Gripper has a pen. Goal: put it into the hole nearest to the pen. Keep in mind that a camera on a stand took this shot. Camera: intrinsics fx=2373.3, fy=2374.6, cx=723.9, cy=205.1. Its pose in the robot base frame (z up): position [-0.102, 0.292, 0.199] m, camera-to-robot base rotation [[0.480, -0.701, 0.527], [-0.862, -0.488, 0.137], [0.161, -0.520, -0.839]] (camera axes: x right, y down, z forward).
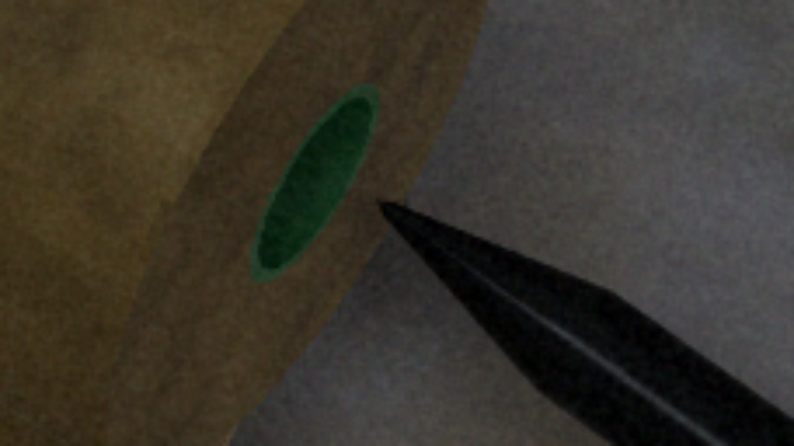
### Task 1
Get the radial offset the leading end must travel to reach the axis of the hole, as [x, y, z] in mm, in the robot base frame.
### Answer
[-0.4, 0.0, -1.5]
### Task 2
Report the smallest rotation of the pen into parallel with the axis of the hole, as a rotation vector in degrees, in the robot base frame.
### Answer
[-12, 0, 0]
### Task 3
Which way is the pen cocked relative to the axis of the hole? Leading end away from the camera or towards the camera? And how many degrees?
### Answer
10 degrees towards
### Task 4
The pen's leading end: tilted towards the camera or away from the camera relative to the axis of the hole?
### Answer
Towards
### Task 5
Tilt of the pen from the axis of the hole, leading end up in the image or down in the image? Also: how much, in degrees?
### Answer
5 degrees up
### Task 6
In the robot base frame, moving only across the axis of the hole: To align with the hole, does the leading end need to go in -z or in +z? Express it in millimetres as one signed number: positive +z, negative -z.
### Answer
-1.5
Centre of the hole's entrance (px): x=316, y=183
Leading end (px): x=377, y=201
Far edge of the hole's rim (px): x=340, y=197
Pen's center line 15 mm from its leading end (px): x=561, y=332
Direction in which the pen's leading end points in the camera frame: [-0.81, -0.58, -0.04]
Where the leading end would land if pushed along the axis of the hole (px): x=319, y=167
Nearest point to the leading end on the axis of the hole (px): x=373, y=217
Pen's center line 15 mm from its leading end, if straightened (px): x=570, y=313
